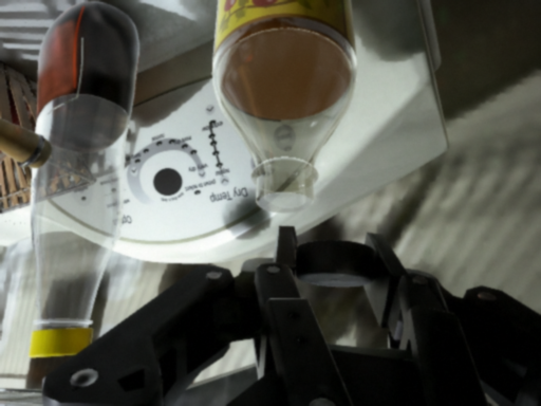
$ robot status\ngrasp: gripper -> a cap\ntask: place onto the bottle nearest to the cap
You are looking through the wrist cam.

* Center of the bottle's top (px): [284, 203]
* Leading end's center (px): [334, 250]
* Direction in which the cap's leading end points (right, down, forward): [0.08, -0.93, 0.36]
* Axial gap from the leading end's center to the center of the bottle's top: 21.6 mm
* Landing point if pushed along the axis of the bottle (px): [331, 199]

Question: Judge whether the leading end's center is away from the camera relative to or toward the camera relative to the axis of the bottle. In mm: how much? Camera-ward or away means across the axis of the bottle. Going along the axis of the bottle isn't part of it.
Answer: Toward, 2.1 mm
